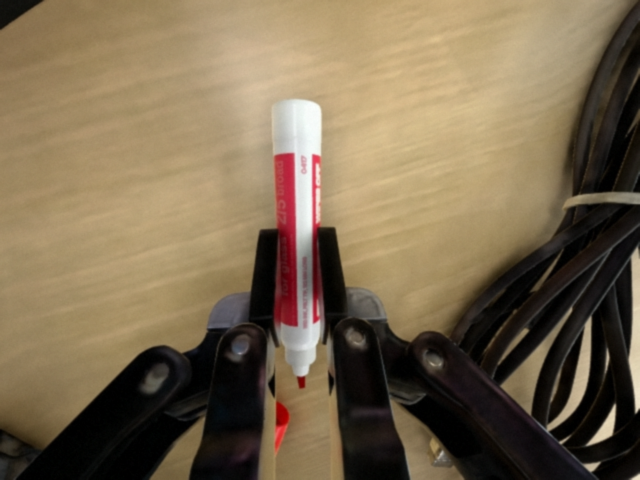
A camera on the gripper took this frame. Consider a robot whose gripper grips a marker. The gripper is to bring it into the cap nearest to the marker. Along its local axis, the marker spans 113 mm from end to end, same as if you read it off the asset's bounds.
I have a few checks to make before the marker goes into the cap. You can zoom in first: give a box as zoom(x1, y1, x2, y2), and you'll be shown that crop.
zoom(220, 280, 420, 480)
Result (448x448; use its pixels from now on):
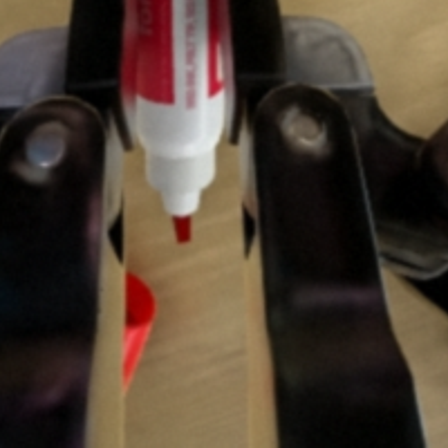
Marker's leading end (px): [182, 238]
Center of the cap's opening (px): [124, 298]
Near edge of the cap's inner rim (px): [113, 320]
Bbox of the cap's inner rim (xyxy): [95, 272, 153, 325]
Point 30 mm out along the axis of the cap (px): [176, 185]
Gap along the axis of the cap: 30.8 mm
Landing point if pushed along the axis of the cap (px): [121, 369]
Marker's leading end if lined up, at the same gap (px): [178, 182]

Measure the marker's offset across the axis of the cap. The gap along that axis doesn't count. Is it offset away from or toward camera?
Toward

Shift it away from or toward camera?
Away

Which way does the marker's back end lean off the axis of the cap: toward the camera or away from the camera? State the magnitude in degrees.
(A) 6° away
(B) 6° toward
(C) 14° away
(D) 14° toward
B

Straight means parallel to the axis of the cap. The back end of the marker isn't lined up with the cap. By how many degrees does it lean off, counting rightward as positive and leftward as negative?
-23°

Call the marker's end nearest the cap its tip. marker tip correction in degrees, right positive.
-23
